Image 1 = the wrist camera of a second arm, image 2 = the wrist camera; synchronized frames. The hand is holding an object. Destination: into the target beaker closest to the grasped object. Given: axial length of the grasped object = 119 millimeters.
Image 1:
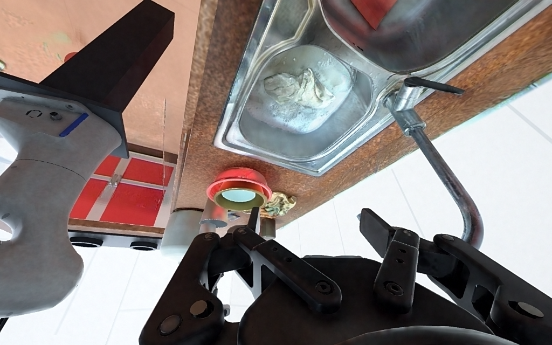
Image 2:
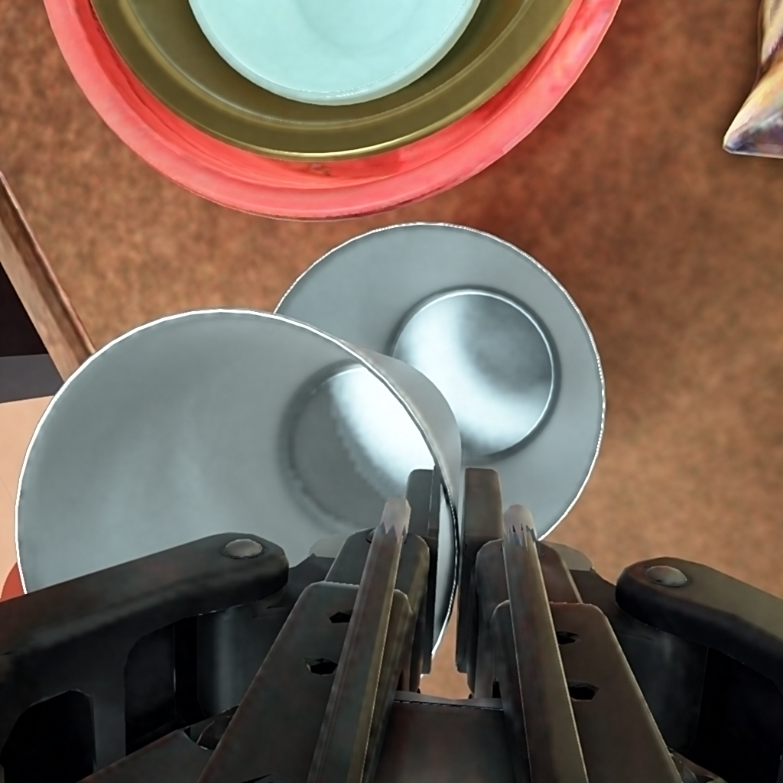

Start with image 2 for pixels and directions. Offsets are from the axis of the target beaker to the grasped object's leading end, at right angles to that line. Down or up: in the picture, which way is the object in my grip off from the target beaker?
down
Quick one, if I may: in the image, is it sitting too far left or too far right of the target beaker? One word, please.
left
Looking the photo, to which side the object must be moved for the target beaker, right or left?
Right
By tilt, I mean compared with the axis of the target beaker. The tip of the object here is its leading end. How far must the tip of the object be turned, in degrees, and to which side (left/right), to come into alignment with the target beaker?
2 degrees, right
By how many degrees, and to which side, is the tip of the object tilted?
2° to the left
